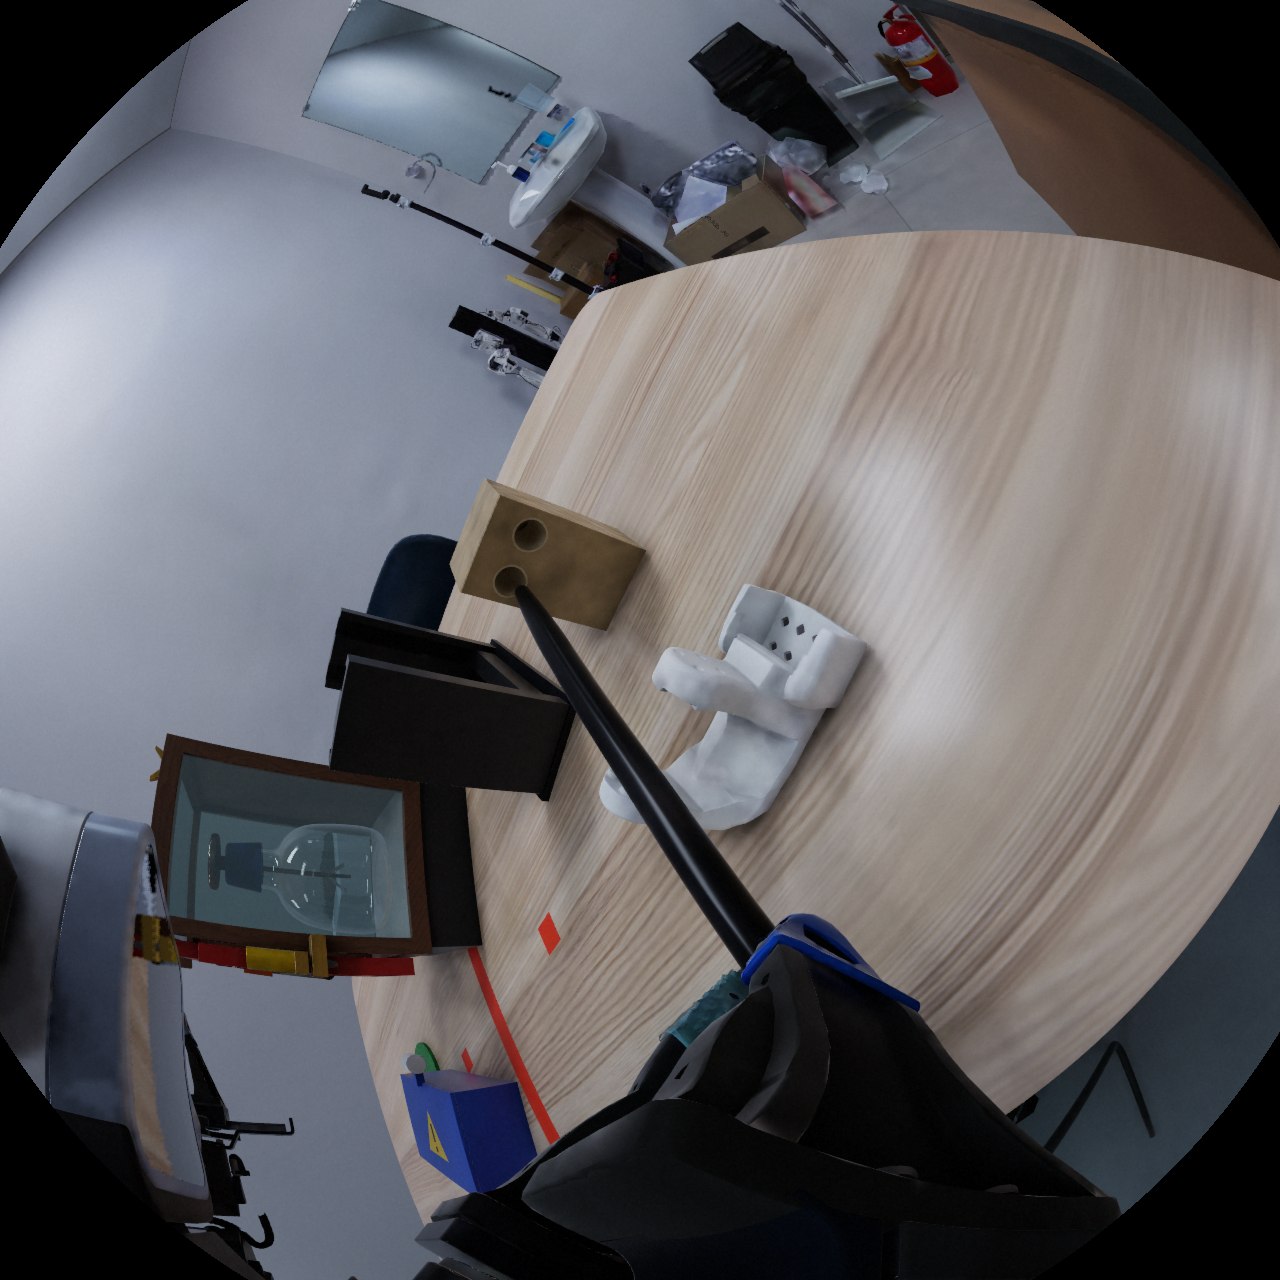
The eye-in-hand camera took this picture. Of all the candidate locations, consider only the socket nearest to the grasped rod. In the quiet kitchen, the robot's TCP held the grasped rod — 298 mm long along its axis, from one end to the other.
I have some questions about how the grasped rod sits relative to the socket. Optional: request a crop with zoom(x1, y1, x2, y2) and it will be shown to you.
zoom(460, 540, 560, 640)
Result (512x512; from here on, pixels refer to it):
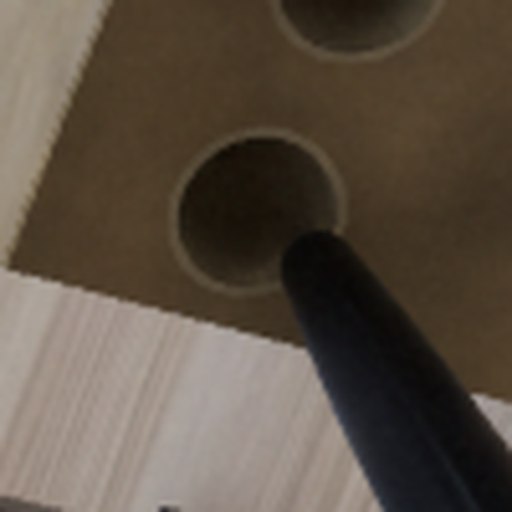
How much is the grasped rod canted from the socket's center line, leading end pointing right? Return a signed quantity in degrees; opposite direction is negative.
1
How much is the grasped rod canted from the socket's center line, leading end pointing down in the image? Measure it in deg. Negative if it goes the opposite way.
1
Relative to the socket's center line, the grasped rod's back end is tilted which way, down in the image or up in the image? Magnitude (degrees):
Up, 1 degree
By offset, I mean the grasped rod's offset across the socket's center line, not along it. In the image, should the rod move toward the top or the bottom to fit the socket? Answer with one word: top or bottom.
top
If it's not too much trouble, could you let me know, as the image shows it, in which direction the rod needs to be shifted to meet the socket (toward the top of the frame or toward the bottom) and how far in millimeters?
Toward the top of the frame, 2 mm
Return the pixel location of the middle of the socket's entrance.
(258, 213)
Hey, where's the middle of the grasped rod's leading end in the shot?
(313, 258)
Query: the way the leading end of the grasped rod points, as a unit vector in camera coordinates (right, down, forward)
[-0.43, -0.48, 0.76]
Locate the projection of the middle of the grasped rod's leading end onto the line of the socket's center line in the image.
(281, 250)
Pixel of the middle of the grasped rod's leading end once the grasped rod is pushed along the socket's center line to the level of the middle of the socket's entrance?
(289, 221)
